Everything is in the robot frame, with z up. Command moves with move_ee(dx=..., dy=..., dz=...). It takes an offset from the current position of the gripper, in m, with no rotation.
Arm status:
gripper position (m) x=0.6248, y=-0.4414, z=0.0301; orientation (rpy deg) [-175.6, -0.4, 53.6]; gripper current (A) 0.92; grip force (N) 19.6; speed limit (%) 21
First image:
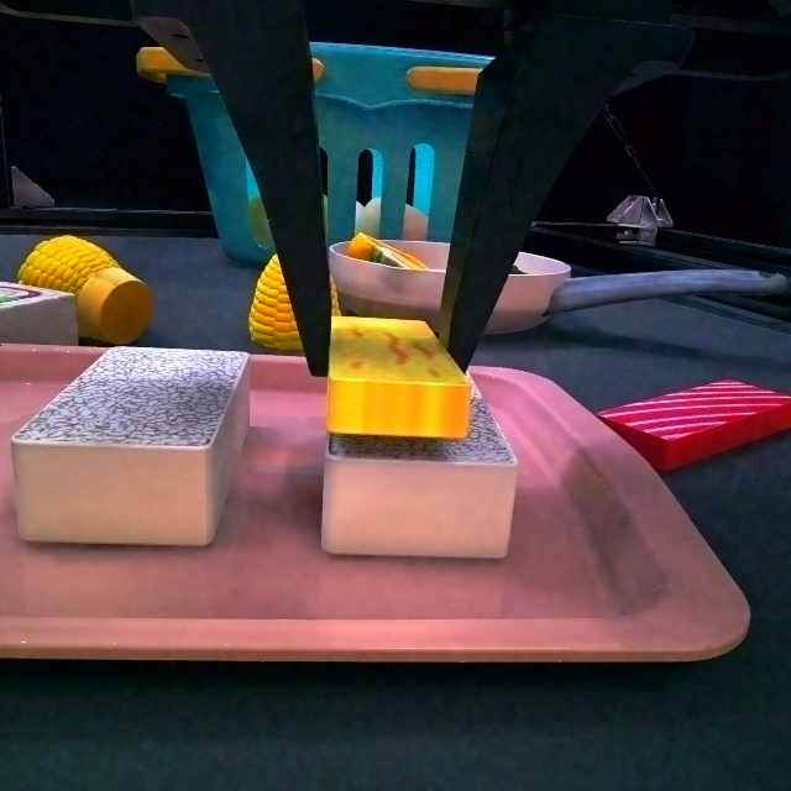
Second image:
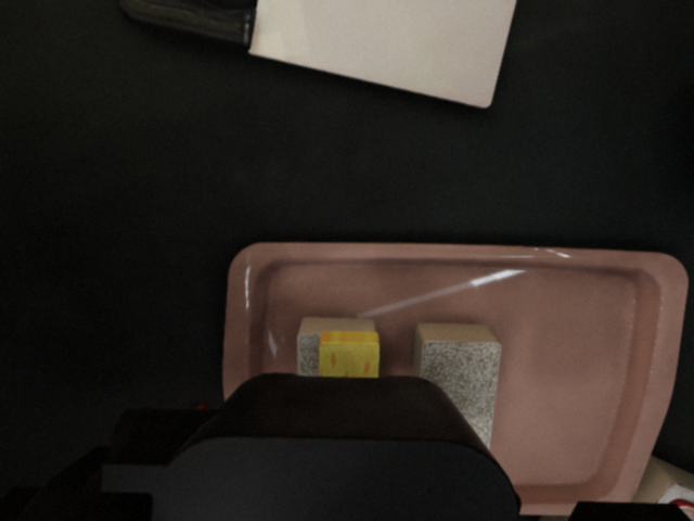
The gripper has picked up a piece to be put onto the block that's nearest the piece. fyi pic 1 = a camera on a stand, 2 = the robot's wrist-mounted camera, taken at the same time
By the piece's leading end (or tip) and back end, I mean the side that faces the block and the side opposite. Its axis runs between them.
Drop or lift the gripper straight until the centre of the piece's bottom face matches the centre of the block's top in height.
move_ee(dx=0.0000, dy=0.0000, dz=-0.0031)

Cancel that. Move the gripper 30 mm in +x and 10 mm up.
move_ee(dx=0.0300, dy=0.0000, dz=0.0100)
